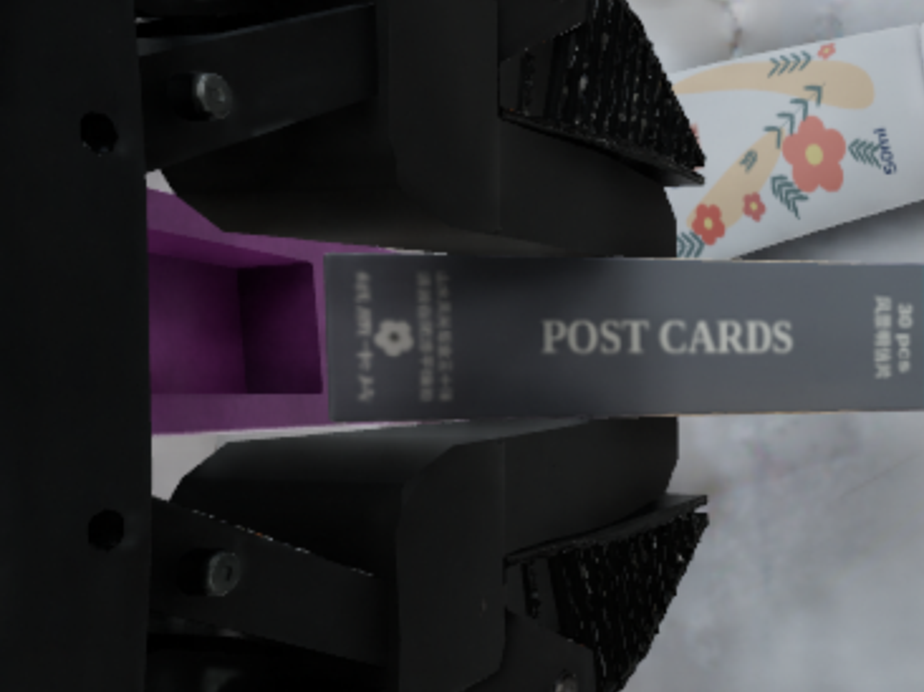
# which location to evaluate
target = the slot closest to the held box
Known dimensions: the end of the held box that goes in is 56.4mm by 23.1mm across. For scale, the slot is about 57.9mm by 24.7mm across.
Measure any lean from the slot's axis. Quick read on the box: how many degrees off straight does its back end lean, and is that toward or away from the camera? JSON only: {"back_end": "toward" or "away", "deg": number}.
{"back_end": "away", "deg": 17}

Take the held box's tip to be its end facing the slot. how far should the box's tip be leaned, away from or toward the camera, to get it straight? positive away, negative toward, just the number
+17°

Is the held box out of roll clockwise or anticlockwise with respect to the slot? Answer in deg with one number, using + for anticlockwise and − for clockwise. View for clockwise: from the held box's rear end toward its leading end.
3

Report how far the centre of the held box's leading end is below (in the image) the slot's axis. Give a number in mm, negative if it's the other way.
4.8

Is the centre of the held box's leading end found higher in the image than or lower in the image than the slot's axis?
Lower

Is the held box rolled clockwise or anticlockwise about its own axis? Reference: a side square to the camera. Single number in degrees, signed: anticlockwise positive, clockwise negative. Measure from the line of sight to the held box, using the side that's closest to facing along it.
0

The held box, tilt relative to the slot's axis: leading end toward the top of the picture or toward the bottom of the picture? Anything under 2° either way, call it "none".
Up

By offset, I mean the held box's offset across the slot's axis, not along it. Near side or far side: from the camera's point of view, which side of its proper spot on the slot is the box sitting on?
Near side

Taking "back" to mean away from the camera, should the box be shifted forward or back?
back
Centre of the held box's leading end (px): x=358, y=338
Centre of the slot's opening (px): x=223, y=318
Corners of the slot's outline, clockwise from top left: x=88, y=215, x=312, y=262, x=323, y=394, x=102, y=394
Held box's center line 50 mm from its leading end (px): x=685, y=337
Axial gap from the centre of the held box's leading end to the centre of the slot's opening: 24.9 mm
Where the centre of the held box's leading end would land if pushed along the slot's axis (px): x=197, y=350
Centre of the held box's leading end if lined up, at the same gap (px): x=378, y=306
